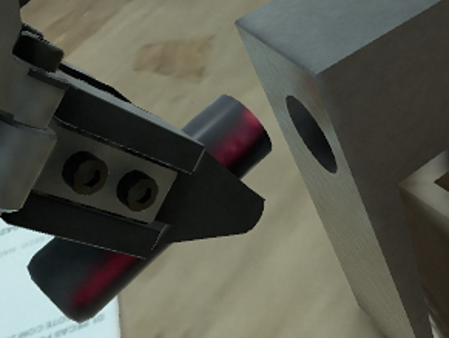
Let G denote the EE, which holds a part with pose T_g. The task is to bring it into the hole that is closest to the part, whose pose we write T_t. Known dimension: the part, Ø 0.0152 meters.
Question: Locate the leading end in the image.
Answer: (244,124)
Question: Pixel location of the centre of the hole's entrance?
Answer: (311,134)
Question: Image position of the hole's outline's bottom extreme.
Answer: (334,174)
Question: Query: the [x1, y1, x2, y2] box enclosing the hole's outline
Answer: [286, 94, 337, 173]
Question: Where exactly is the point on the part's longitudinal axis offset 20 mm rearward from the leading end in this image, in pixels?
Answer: (171,190)
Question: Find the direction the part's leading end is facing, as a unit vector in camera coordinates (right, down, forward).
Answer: [0.67, -0.63, 0.40]
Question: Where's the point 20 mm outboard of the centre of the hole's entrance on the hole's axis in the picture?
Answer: (224,187)
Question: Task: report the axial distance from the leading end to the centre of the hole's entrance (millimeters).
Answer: 9.4
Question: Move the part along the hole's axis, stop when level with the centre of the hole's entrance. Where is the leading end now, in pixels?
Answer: (283,101)
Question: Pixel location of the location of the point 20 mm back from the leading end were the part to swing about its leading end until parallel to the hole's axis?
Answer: (157,176)
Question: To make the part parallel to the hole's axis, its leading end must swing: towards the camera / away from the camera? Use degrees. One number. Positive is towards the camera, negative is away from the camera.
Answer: 10.0
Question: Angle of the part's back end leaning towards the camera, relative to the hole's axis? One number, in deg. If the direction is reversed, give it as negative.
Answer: 10.0
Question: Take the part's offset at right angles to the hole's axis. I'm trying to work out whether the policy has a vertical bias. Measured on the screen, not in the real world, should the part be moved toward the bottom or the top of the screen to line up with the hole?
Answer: Bottom
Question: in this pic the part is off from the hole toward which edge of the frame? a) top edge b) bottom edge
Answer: a
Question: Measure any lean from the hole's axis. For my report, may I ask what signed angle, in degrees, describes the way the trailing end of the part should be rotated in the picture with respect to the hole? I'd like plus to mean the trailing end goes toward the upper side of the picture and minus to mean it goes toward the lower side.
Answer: +10.7°
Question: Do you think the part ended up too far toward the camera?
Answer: No
